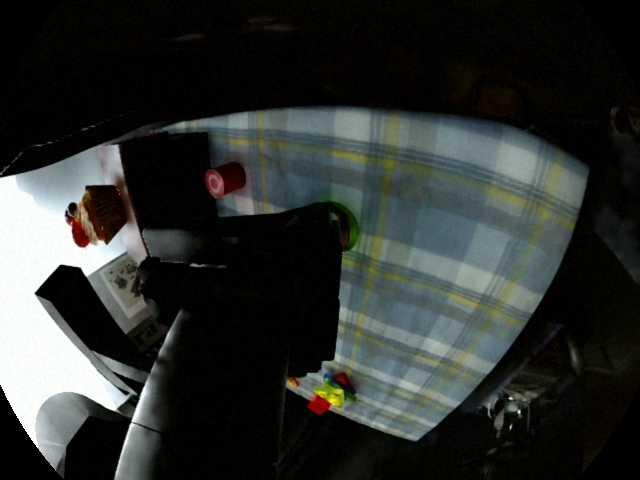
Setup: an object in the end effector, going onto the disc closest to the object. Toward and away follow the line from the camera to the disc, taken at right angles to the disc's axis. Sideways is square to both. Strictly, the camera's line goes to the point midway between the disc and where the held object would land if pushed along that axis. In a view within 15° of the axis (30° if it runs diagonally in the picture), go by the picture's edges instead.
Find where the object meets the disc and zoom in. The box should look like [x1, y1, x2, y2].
[270, 170, 370, 270]
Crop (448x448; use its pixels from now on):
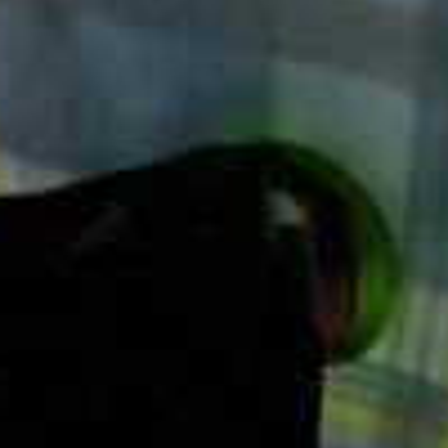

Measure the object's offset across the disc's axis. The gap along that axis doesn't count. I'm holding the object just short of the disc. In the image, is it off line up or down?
up

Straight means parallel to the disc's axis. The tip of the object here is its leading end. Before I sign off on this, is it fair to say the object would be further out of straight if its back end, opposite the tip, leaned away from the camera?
No

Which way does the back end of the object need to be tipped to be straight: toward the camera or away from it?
The back end needs to be tipped away from the camera.
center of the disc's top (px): (267, 267)
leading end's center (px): (242, 267)
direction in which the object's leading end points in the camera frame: [0.36, -0.49, 0.80]
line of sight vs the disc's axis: 38°
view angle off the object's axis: 35°
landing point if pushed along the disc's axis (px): (254, 256)
